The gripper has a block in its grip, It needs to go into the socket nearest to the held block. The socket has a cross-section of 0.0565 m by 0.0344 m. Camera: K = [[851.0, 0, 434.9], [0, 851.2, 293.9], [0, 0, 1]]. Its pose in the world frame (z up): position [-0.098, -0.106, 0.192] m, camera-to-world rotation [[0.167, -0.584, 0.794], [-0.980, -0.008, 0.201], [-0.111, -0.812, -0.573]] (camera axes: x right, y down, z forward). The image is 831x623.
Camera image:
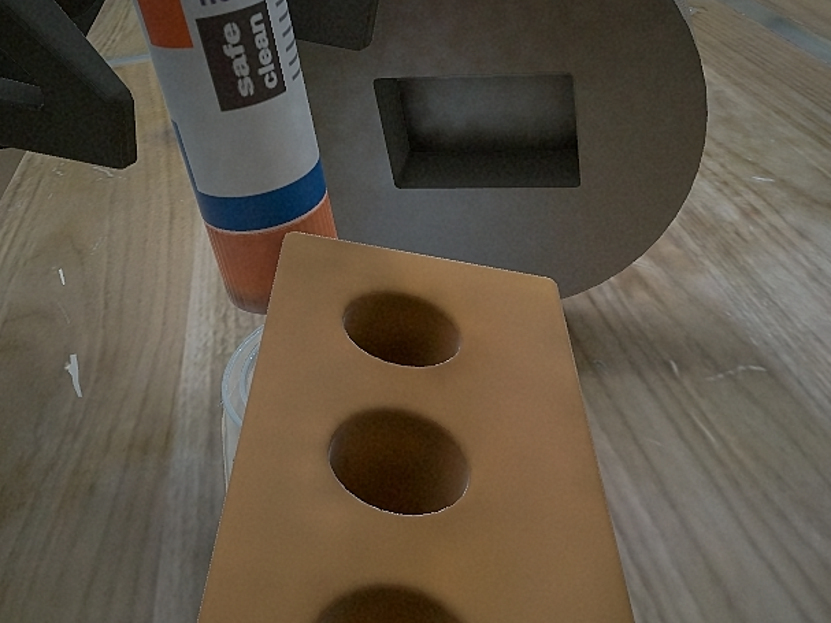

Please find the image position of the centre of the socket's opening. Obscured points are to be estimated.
(478, 134)
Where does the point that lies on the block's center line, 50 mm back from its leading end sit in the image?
(409, 532)
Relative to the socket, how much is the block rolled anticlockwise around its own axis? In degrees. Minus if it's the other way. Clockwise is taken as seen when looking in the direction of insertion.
-19
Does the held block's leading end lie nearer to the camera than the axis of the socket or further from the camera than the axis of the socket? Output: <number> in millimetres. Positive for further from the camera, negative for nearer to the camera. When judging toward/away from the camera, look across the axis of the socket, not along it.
-5
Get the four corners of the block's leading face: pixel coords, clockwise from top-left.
(286, 227), (567, 278), (521, 394), (267, 353)
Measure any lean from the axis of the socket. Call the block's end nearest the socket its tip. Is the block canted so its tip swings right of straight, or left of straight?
Left
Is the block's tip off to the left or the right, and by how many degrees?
The left, 10°
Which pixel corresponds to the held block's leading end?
(412, 317)
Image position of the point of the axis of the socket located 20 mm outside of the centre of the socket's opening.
(468, 167)
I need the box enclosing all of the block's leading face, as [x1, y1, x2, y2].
[267, 227, 567, 394]
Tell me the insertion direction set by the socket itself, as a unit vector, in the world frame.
[1.00, 0.00, 0.00]
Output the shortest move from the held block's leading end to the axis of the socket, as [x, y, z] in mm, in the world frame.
[0.0, -0.4, -5.4]
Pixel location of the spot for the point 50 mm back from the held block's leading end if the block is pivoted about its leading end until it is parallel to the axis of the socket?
(347, 527)
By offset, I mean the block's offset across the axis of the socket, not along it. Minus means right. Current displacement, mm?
2 mm
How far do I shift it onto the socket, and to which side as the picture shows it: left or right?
2 mm to the right
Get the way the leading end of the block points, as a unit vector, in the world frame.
[0.98, 0.18, 0.03]
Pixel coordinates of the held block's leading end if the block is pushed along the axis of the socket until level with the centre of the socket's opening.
(475, 116)
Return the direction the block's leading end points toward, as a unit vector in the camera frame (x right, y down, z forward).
[-0.01, -0.60, 0.80]
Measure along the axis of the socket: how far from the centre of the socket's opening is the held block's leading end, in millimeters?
92 mm
